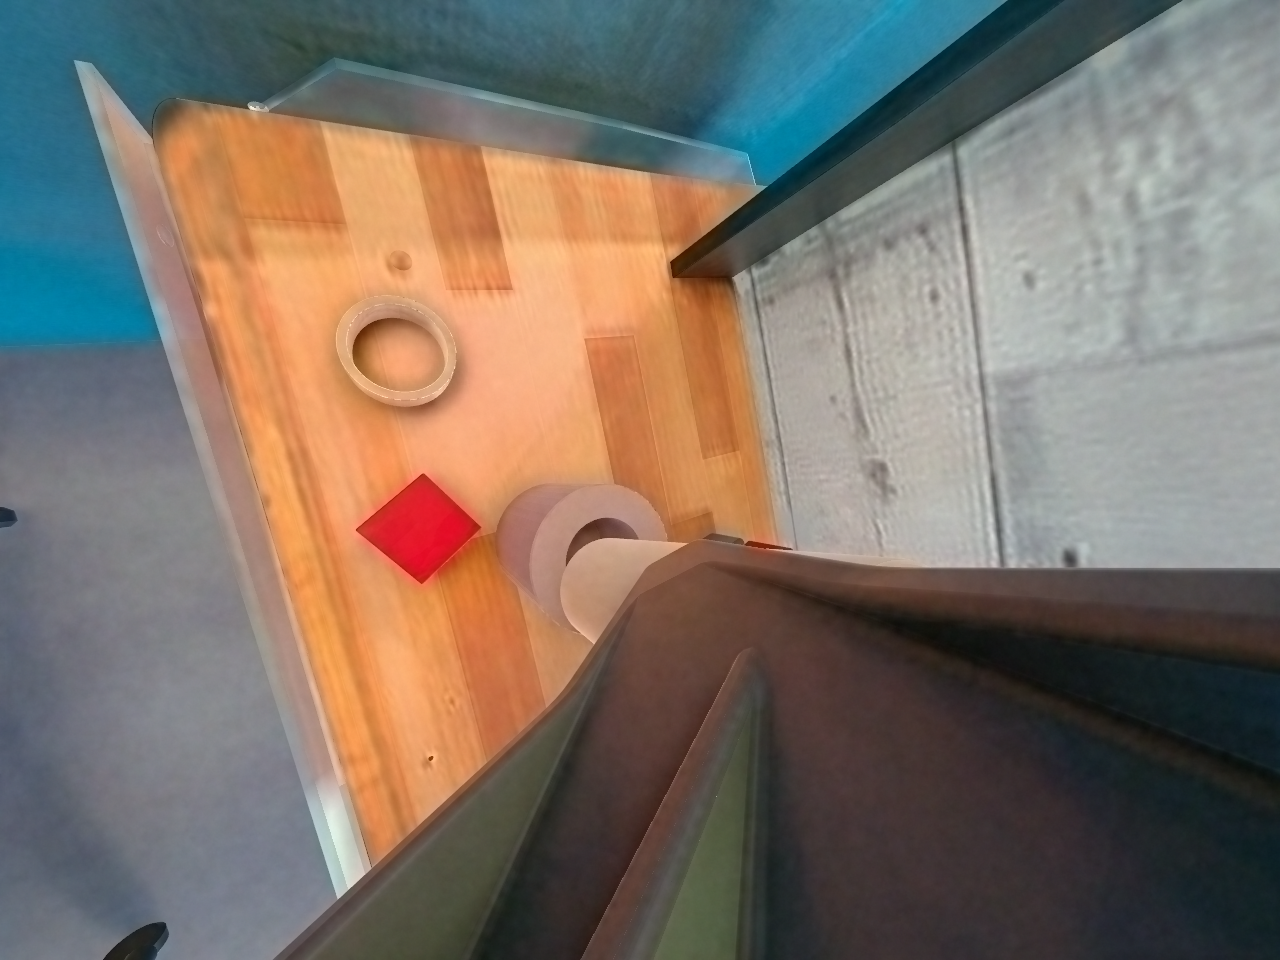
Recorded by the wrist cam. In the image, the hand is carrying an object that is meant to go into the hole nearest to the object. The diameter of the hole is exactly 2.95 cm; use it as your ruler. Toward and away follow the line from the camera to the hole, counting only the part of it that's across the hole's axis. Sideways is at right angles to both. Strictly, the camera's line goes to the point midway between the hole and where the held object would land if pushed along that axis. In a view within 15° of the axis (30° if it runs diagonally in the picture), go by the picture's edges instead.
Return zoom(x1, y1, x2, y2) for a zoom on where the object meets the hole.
zoom(440, 490, 690, 740)
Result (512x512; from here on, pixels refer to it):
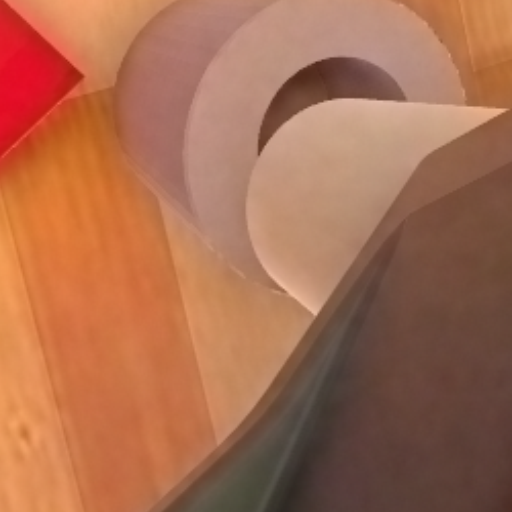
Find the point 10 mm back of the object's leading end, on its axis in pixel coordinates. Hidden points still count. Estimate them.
(369,209)
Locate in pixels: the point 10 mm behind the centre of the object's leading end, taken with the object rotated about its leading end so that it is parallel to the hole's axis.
(375,216)
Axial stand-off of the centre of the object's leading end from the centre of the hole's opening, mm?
22.6 mm
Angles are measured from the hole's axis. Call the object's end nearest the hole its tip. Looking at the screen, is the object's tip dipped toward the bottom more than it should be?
Yes
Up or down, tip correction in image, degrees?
Up 2.8°
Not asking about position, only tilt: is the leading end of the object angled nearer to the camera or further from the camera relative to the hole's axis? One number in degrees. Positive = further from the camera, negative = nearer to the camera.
6.9
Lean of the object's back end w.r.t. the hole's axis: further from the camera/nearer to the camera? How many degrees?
Nearer, 6.9 degrees
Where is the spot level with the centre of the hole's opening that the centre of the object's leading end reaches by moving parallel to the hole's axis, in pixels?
(287,169)
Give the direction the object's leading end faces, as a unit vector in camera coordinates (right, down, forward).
[-0.41, 0.10, 0.91]
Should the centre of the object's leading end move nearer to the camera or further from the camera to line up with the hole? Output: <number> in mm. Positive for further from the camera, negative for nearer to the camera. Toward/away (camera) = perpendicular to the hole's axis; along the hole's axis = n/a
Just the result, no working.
6.8
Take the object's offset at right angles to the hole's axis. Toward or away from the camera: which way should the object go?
Away from the camera
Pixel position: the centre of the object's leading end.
(343,199)
